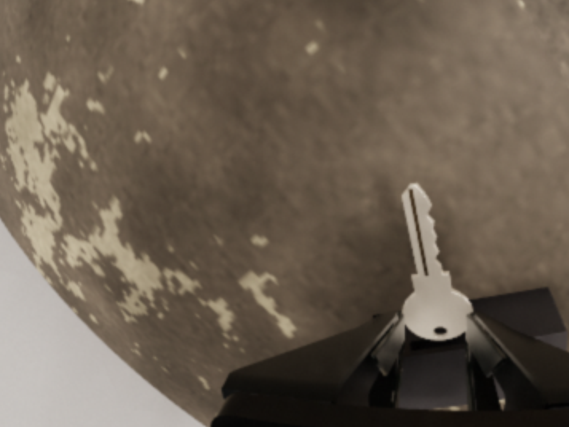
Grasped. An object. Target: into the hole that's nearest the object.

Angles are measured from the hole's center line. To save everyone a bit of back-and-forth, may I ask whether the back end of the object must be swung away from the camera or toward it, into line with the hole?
Away

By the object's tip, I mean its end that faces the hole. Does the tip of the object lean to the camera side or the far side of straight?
It leans to the far side, by 3°.

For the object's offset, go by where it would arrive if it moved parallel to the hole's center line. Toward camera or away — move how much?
7 mm away from the camera.

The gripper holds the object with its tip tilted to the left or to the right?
The tip is tilted to the left.

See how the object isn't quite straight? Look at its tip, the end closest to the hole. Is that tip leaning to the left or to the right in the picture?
Left

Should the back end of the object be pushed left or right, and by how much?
Left, 2°
